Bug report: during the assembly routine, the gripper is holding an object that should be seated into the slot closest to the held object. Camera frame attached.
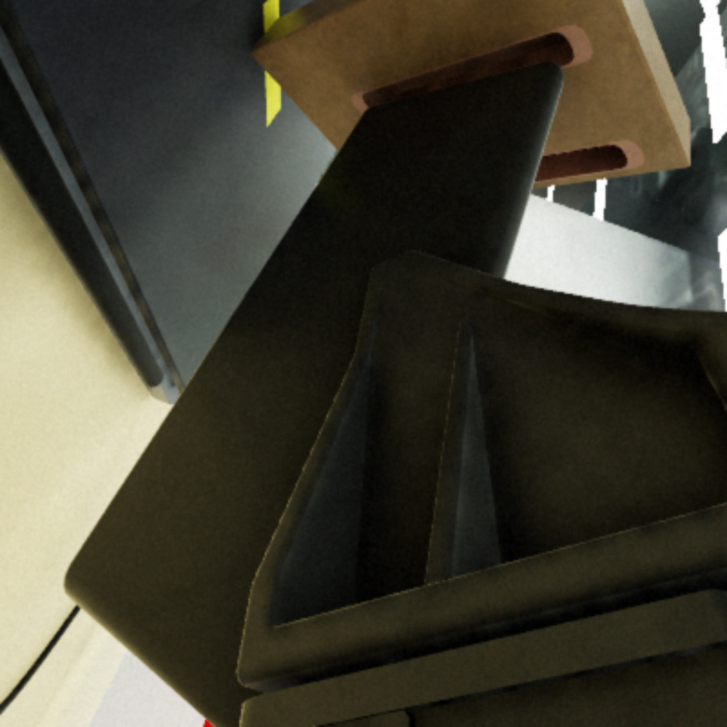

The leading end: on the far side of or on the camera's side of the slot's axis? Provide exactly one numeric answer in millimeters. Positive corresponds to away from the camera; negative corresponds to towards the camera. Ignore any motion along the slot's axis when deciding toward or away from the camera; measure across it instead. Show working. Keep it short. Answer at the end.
Leading end at (455, 92), slot at (455, 80)
Gap along the axis ≈ 3.0 mm
Pushed straight in, it lands at (458, 86)
Its miss has a component of 5.1 px away from the camera
Scale that way ≈ 2.03 px/mm
Offset = 5.1 / 2.03 = 2.5 mm
Final answer: 2.5

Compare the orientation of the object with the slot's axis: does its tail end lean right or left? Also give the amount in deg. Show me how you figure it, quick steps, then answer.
Leading end at (455, 92)
50 mm back along its center line: (403, 194)
If it were straight, that would be at (412, 200)
The difference has a component of 10.2 px left
At about 3.32 px/mm, that's 10.2 / 3.32 = 3.1 mm
Its tail end leans asin(3.1 / 50) = 4° that way, so its leading end points right
Final answer: 4° left

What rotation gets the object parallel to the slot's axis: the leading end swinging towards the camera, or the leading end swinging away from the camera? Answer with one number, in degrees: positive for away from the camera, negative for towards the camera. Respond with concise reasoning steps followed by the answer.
Leading end at (455, 92)
50 mm back along its center line: (403, 194)
If it were straight, that would be at (412, 200)
The difference has a component of 1.1 px towards the camera
At about 1.84 px/mm, that's 1.1 / 1.84 = 0.6 mm
Its tail end leans asin(0.6 / 50) = 1° that way, so its leading end points away from the camera
Final answer: -1

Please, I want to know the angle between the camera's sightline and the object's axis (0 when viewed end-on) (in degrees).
44

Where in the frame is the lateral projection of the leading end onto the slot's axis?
(453, 85)

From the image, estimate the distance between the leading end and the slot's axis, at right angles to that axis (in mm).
2.9
